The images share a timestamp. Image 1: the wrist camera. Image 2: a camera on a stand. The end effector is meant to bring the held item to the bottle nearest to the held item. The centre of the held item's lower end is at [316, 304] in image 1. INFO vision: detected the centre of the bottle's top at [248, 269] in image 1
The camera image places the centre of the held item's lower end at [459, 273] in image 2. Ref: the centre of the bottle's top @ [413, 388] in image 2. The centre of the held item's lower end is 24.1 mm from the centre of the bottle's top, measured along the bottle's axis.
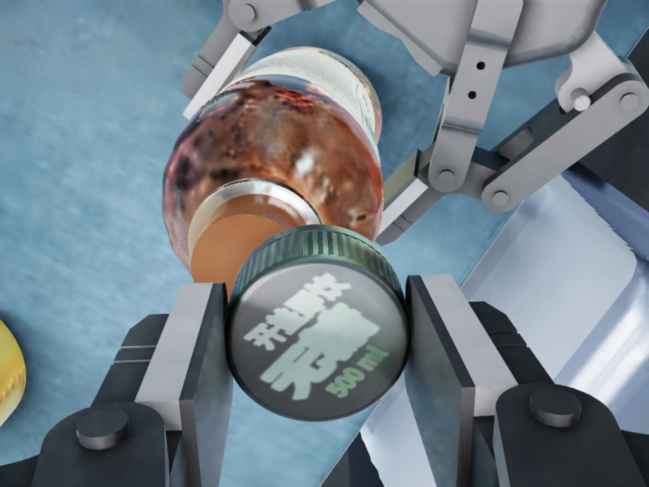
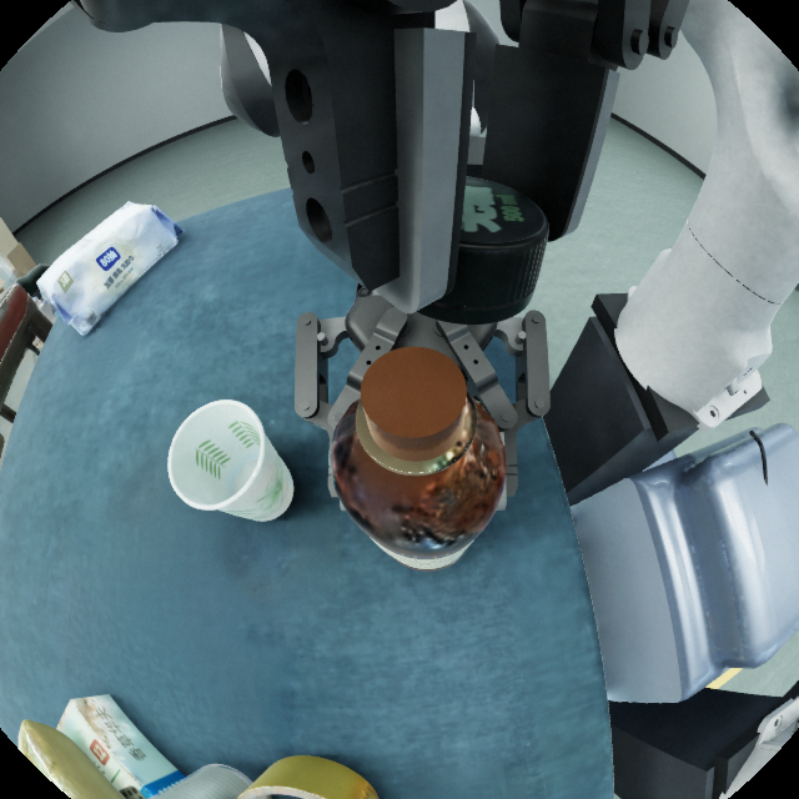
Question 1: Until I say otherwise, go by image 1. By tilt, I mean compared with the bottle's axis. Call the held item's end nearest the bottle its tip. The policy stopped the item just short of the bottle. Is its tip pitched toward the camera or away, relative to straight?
Its tip is pitched away from the camera.

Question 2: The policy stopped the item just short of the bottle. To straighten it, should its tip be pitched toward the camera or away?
Its tip should be pitched toward the camera.

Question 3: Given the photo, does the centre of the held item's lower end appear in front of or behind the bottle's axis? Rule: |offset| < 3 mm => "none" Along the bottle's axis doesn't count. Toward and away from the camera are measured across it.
In front

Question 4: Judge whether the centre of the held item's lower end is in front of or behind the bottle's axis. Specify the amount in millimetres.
6 mm in front

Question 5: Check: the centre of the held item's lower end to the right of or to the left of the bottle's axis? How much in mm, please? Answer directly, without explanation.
14 mm right

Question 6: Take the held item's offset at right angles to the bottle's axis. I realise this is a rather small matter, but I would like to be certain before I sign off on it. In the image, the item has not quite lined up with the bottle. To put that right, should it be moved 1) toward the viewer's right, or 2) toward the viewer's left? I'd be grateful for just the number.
2
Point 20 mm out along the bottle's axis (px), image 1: [236, 310]
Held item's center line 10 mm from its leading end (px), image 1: [319, 329]
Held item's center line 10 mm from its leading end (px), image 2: [465, 230]
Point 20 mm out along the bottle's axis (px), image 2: [411, 331]
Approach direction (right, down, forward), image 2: [0.05, 0.50, 0.86]
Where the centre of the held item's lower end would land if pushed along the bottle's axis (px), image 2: [452, 346]
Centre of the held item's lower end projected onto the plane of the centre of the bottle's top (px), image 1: [319, 254]

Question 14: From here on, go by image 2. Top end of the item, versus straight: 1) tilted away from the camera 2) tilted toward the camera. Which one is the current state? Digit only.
1

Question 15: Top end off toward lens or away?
away

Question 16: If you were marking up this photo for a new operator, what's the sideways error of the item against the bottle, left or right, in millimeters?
Right, 9 mm
